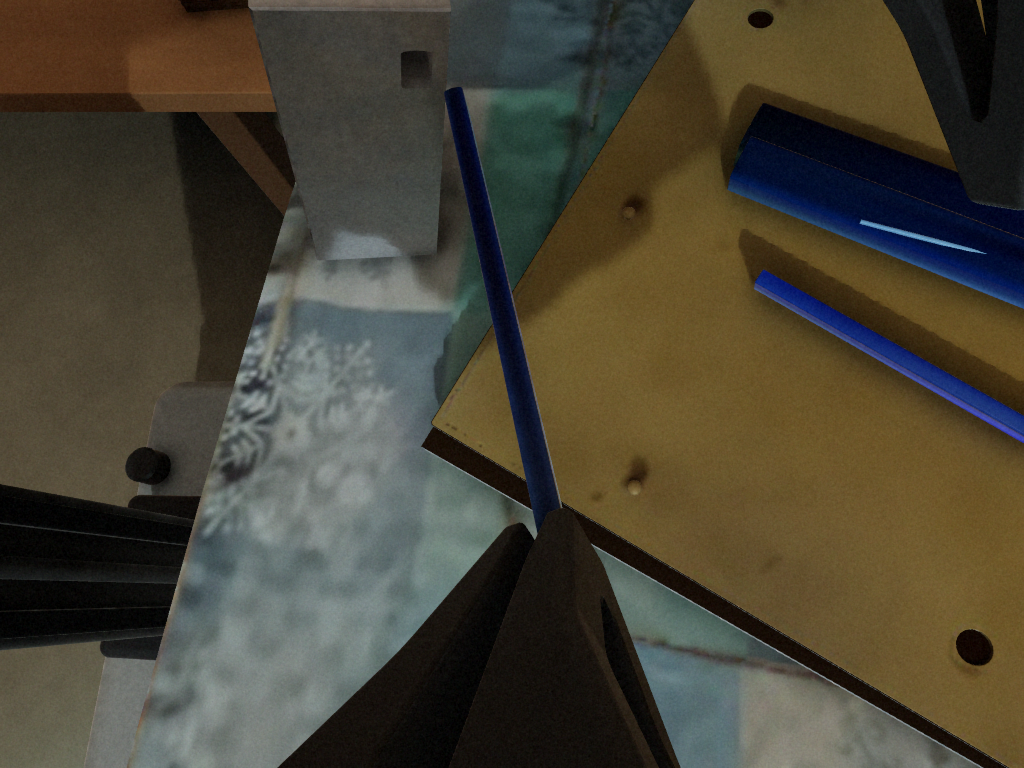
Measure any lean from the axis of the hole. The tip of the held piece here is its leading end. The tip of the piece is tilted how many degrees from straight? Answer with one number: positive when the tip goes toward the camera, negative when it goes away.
-10°

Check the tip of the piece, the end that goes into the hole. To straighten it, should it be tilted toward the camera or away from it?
Toward the camera

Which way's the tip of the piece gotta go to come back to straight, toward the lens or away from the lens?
Toward

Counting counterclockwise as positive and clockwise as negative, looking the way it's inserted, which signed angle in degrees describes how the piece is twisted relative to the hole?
16°

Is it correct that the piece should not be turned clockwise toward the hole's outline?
No

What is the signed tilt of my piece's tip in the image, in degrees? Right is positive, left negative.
-3°

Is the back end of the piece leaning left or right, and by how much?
Right, 3°

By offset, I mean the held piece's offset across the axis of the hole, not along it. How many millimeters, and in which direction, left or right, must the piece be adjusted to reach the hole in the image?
8 mm, left

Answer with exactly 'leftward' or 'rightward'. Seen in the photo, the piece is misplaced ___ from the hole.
rightward

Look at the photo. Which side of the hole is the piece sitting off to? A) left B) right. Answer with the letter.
B

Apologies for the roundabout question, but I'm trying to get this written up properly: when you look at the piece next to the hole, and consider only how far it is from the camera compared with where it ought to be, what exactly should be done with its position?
Move it closer to the camera

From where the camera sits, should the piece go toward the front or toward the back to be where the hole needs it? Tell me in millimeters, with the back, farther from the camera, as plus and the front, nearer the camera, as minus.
-5 mm

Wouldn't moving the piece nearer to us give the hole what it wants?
Yes

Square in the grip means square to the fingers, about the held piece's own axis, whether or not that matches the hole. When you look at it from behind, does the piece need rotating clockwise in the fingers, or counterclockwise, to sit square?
counterclockwise

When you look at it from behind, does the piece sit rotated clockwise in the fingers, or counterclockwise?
clockwise
